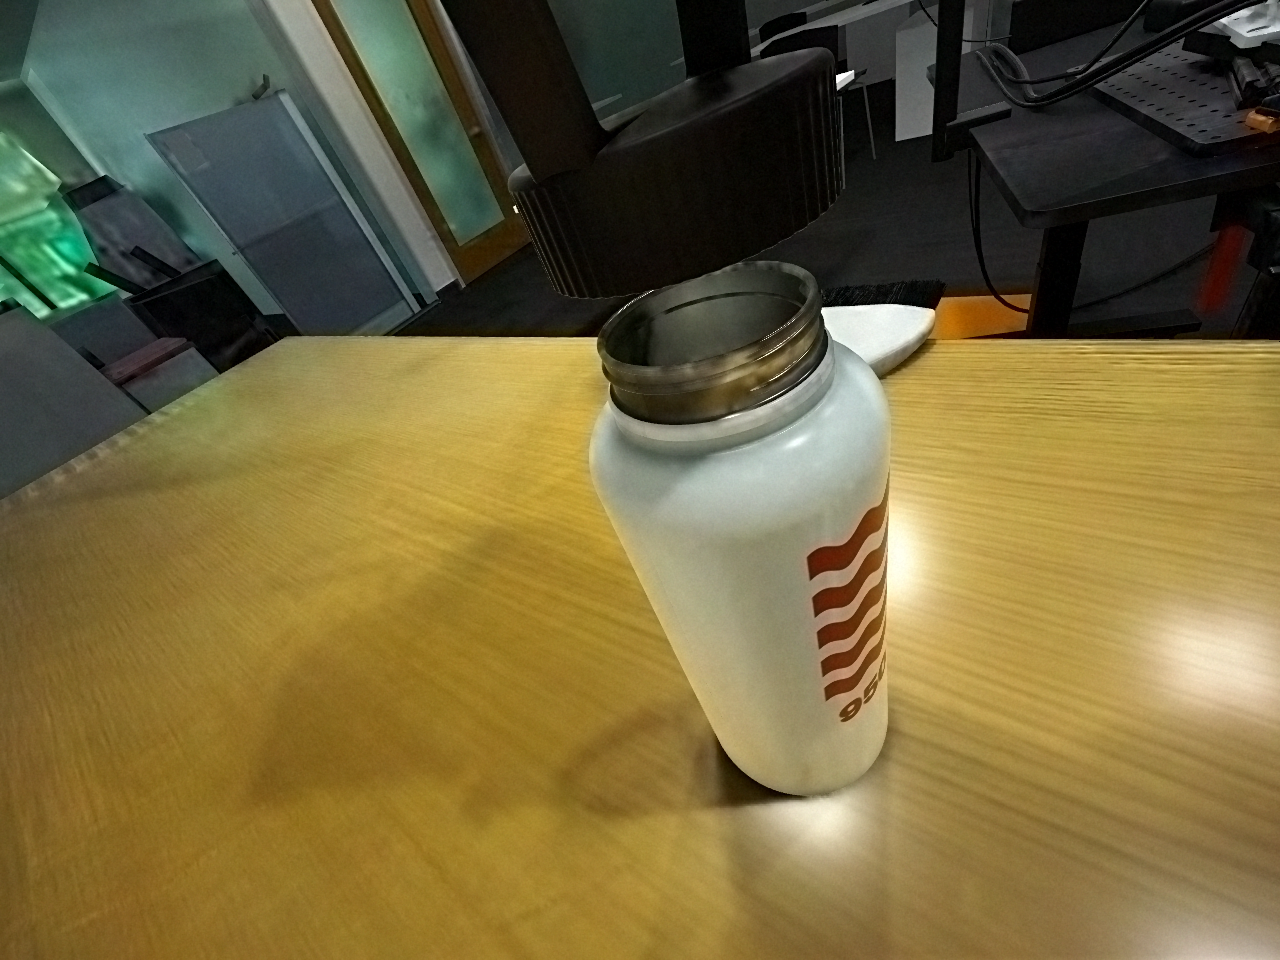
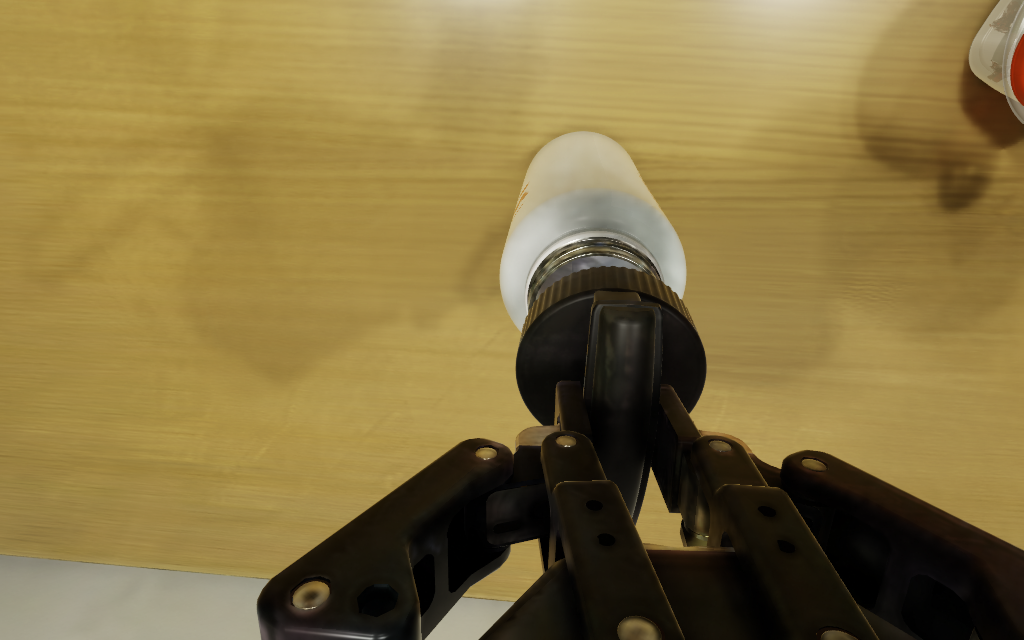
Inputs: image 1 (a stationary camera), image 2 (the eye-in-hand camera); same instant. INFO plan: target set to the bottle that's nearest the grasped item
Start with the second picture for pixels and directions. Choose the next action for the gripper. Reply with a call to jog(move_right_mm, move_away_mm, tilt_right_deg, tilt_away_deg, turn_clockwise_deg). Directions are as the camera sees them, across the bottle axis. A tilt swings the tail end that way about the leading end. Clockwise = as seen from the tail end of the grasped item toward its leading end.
jog(-2.4, -3.1, 1, 0, 0)
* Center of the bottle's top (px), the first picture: (700, 308)
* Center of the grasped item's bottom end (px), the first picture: (686, 230)
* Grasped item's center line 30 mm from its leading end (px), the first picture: (646, 73)
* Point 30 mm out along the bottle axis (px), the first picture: (670, 184)
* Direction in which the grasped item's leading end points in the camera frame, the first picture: [0.32, 0.73, 0.60]
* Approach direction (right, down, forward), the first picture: [0.30, 0.73, 0.62]
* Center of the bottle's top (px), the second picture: (596, 316)
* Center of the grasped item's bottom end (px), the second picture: (606, 345)
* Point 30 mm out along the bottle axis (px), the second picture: (600, 351)
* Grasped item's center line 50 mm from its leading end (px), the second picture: (613, 423)
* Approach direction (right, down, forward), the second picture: [0.09, -0.45, 0.89]
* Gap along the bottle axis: 20.5 mm
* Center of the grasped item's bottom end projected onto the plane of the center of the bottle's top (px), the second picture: (602, 321)
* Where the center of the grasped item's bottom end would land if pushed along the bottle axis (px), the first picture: (705, 312)

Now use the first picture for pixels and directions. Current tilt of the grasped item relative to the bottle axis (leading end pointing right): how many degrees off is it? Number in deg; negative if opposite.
1
